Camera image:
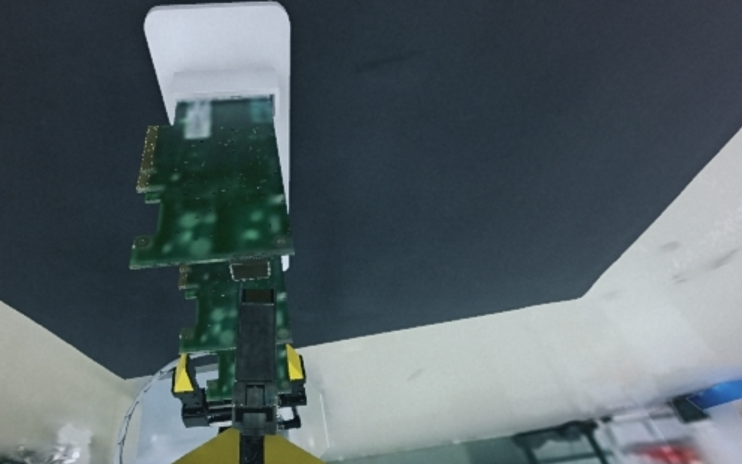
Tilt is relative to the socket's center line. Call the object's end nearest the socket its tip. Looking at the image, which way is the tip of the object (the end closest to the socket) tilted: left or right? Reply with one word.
right
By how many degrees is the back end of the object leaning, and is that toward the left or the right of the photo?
5°, toward the left.
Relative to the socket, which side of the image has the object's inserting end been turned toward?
Right
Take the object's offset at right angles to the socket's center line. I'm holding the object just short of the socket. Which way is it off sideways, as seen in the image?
Right.
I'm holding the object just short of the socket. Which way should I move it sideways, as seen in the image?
Left.
